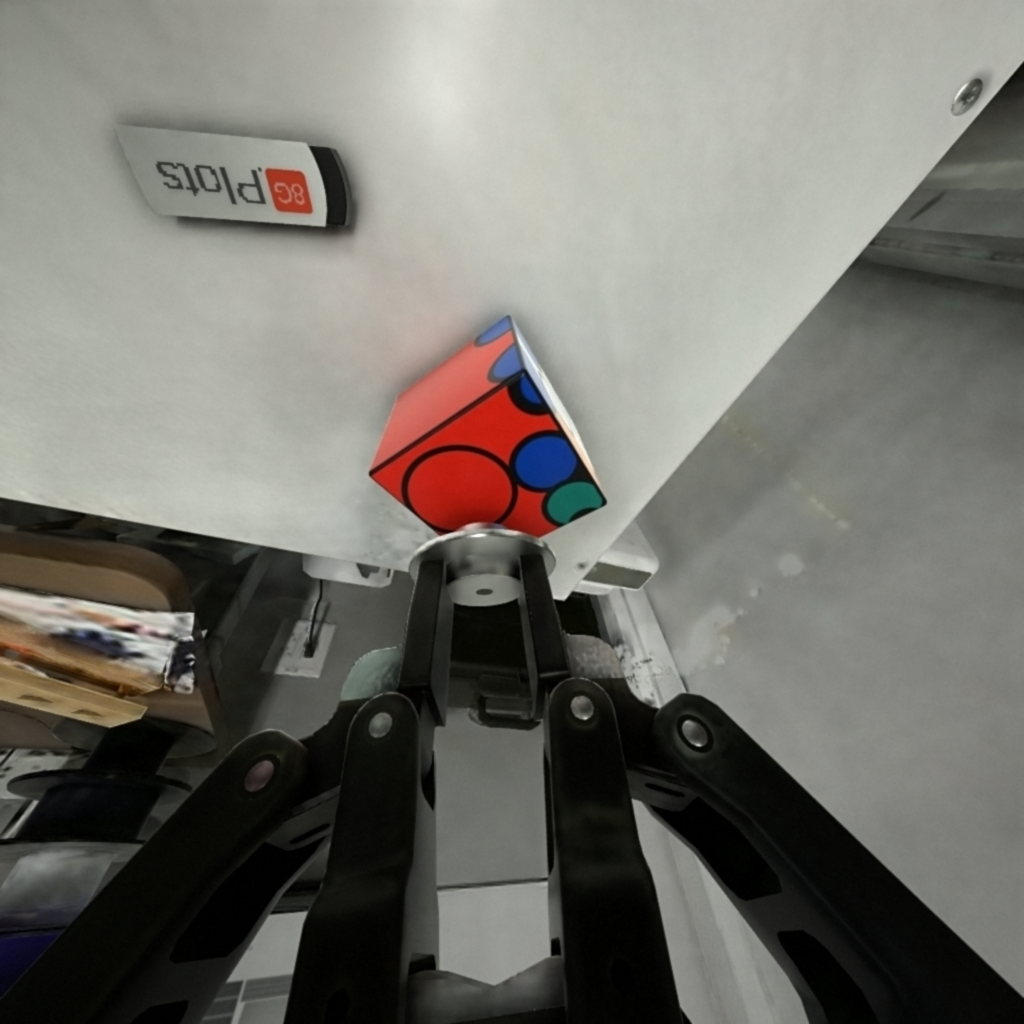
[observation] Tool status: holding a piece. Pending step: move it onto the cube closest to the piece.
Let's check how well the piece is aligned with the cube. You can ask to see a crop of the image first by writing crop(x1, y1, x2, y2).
crop(270, 240, 670, 640)
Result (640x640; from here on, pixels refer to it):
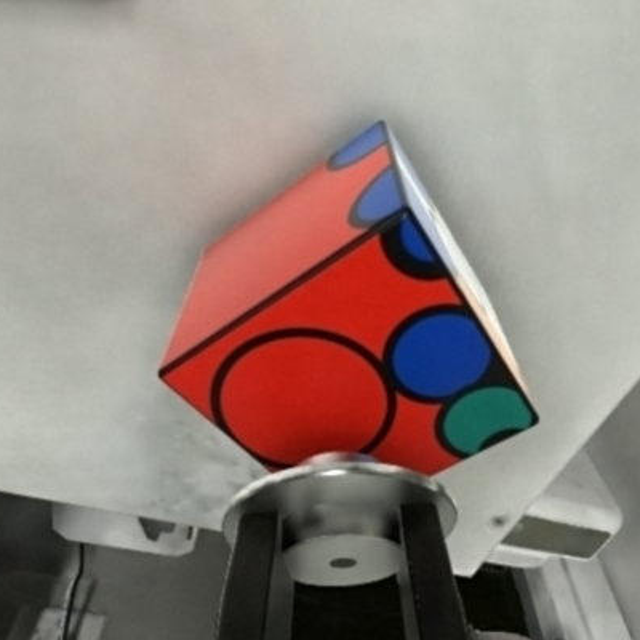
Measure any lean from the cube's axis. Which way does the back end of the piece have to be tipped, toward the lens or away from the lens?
Toward the lens
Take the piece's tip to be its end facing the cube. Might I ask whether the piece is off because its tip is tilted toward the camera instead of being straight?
Yes
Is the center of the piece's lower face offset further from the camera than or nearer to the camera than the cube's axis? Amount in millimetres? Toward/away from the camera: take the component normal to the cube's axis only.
Further, 11 mm
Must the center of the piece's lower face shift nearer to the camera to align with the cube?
Yes
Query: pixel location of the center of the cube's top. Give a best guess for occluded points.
(361, 402)
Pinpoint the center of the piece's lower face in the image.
(340, 477)
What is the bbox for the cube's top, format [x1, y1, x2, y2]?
[152, 205, 543, 527]
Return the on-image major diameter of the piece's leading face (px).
99 px
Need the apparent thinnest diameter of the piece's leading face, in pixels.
49 px
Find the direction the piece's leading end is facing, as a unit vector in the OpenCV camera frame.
[-0.08, -0.83, 0.56]
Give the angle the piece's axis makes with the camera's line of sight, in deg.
60°
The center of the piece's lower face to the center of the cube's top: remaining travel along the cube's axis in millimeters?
10 mm
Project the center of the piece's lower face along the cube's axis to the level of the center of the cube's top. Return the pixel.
(339, 443)
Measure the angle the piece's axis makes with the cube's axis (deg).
14°
